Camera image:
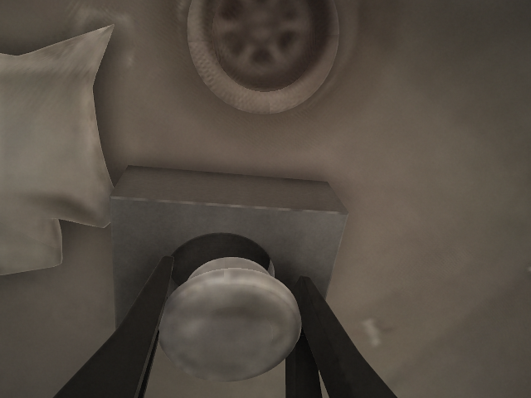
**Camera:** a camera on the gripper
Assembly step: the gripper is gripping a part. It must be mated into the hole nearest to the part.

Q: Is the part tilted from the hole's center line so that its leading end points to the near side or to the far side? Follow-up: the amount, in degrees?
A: 1 deg to the near side

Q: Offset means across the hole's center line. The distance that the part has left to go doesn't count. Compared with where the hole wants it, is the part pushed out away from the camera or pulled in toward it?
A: Pushed out
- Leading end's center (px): [229, 294]
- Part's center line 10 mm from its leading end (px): [230, 316]
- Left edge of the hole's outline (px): [162, 283]
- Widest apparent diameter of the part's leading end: 92 px
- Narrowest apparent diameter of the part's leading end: 71 px
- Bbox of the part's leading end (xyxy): [182, 256, 275, 327]
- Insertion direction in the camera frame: [-0.12, -0.44, 0.89]
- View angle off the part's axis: 42 deg
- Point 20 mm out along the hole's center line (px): [220, 324]
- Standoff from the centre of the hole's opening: 4 mm
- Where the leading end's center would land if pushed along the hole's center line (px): [229, 286]
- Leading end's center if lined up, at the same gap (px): [219, 288]
